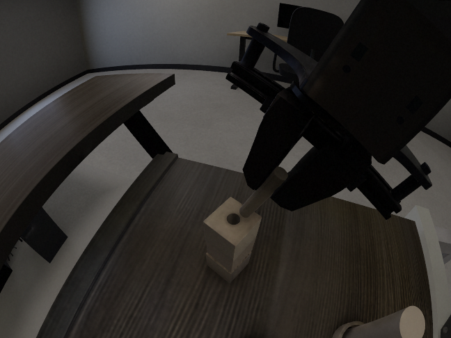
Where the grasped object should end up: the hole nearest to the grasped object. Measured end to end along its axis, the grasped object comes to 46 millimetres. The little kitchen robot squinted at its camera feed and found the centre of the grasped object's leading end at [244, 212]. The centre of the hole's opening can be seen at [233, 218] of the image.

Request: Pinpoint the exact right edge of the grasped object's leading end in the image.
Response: [250, 214]
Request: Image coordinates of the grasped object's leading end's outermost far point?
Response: [245, 206]
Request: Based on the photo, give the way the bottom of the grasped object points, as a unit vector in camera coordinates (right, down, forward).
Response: [-0.34, 0.51, 0.79]
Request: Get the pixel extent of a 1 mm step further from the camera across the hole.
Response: 1.2
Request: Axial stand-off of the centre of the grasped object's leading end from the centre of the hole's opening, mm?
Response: 6 mm
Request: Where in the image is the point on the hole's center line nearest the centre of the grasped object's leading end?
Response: [234, 214]
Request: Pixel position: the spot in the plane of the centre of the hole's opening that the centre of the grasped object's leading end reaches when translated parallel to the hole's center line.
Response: [244, 217]
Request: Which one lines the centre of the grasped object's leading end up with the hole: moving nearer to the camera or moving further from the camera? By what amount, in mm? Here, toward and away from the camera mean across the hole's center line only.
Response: 3 mm nearer
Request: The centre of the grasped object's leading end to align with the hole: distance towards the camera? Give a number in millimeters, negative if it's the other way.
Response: 3
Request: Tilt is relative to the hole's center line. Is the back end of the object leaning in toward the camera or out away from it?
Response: toward
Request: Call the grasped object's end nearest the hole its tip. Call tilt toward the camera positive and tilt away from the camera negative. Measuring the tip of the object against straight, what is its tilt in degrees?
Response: -7°
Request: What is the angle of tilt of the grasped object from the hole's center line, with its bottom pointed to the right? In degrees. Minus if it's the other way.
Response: -19
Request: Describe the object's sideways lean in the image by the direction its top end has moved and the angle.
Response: Right, 19°
